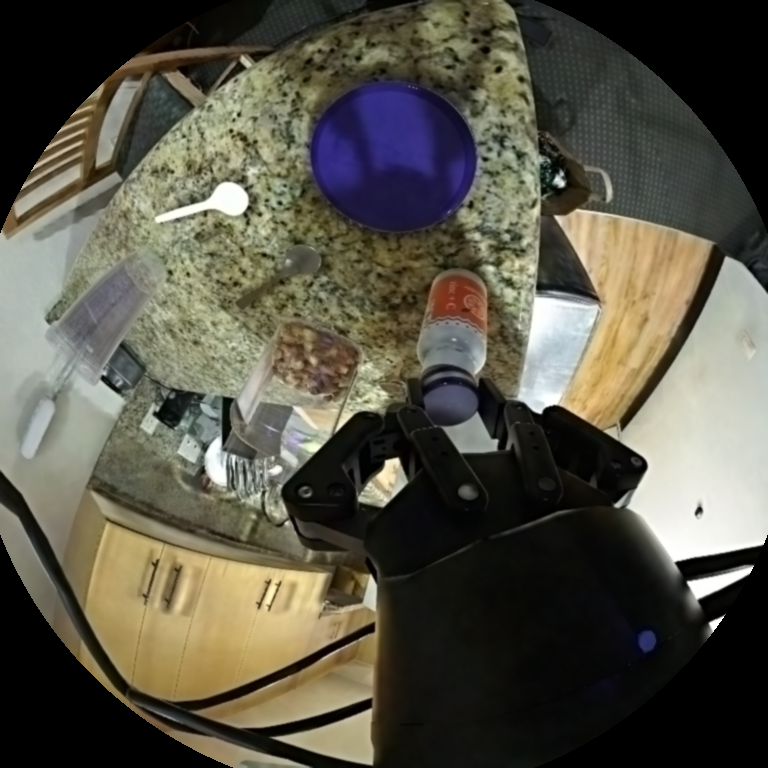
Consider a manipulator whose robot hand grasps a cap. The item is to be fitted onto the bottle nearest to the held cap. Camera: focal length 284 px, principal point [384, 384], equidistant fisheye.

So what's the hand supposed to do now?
Swing the cap's rear end 13.2 degrees left and 13.1 degrees away from the camera, pivoting on its leading end. Move the cap 0.002 m away from the camera. Then push it straight on.
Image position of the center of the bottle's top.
[447, 381]
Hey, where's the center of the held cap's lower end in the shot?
[446, 390]
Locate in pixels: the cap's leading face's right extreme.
[476, 390]
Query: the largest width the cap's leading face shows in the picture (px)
62 px
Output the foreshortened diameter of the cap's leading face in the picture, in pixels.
45 px
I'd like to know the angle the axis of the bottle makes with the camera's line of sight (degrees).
53.7 degrees
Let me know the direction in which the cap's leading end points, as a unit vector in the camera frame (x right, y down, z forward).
[0.04, -0.67, 0.74]
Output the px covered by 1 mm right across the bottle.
1.5
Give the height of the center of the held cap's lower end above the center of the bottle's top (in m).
0.008 m
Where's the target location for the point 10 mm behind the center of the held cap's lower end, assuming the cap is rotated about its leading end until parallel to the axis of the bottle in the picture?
[444, 403]
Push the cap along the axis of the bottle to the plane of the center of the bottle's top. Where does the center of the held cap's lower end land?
[447, 379]
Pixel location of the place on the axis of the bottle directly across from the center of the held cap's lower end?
[445, 392]
